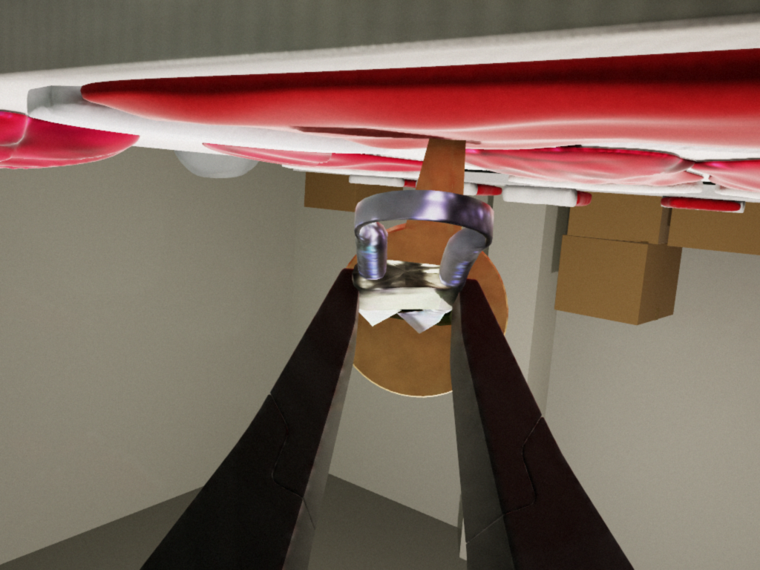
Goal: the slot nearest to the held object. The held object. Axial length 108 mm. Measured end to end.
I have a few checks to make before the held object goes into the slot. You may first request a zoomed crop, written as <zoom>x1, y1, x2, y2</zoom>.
<zoom>290, 220, 550, 480</zoom>
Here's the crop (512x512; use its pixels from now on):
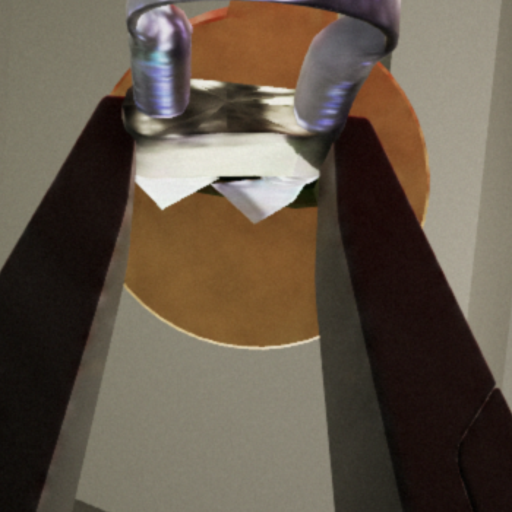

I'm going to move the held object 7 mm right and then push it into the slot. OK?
Not yet. Tilt the held object's tail end 4 degrees left and 22 degrees toward the bottom of the picture, pivoting on its leading end. Then make that move, and guide it straight in.

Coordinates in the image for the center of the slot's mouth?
(256, 184)

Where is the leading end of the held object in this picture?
(208, 216)

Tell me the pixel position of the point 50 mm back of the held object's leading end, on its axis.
(225, 144)

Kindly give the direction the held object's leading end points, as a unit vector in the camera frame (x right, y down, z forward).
[-0.02, 0.23, 0.97]

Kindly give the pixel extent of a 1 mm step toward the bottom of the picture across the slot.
5.9

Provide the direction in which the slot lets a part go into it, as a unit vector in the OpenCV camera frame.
[0.06, -0.15, 0.99]

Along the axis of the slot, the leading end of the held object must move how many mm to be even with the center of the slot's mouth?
Hard to tell from nearly end-on: about 2 to 25 mm. A look from the side would settle it.

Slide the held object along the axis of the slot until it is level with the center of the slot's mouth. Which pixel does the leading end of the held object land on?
(212, 191)

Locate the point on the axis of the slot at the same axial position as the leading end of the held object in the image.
(256, 209)
